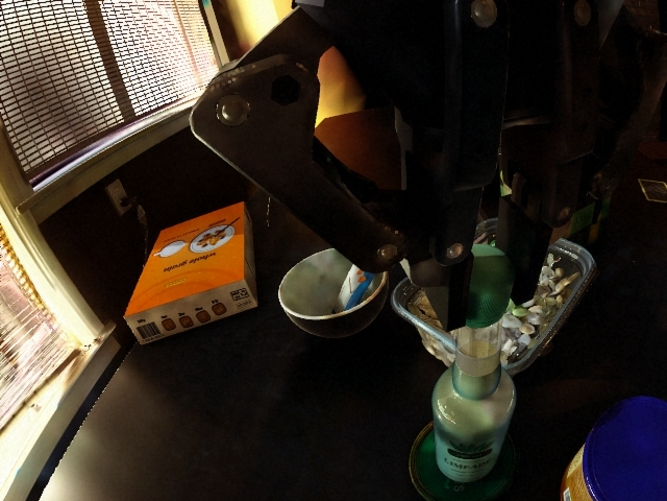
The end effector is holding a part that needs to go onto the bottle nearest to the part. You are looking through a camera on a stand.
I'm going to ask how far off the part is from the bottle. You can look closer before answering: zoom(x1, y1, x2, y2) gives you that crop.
zoom(430, 250, 550, 370)
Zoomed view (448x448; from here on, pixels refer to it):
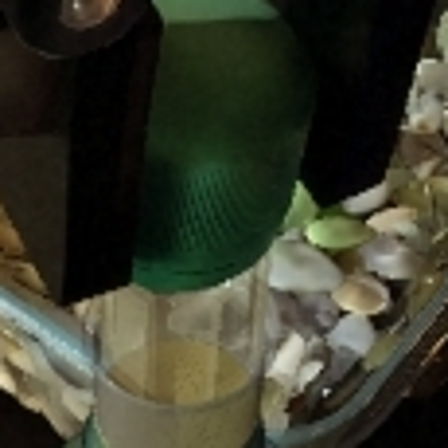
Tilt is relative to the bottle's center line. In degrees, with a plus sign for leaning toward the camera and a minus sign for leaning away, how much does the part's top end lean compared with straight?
+9.1°
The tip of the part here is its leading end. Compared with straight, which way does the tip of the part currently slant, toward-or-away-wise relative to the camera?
Away from the camera
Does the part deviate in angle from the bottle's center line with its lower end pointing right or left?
left
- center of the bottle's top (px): (185, 239)
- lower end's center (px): (172, 194)
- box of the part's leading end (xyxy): [58, 105, 283, 293]
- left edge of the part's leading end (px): (58, 186)
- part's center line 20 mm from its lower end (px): (192, 67)
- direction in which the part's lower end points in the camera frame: [0.21, 0.71, 0.67]
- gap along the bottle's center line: 7.4 mm
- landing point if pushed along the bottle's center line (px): (171, 242)
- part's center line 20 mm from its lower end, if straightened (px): (172, 44)
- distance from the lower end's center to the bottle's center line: 1.7 mm
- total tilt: 10.8°
